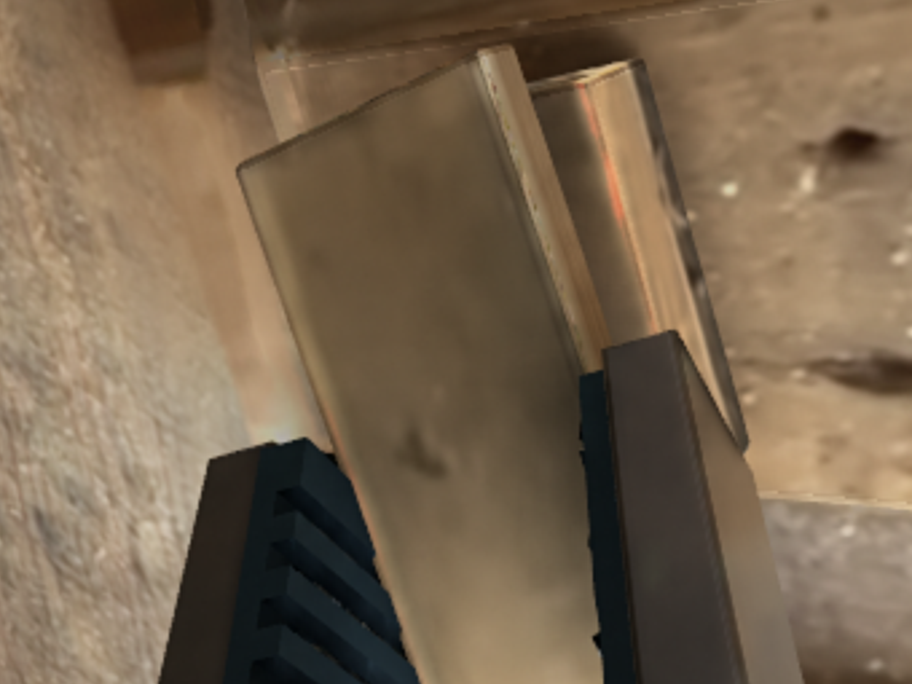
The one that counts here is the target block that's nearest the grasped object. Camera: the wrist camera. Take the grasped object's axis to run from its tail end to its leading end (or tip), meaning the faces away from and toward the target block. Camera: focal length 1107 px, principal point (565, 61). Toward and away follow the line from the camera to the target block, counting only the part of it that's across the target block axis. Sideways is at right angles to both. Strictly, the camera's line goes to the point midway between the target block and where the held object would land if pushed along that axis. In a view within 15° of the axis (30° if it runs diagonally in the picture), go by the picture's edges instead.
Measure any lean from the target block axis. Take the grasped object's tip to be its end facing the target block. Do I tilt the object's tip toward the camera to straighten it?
Yes.

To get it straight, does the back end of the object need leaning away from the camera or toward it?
Away from the camera

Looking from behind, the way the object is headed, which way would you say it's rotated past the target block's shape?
Counterclockwise.

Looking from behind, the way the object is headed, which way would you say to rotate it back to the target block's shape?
Clockwise.

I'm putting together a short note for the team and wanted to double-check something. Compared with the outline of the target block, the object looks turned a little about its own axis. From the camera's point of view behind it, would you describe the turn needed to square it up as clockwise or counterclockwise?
Clockwise
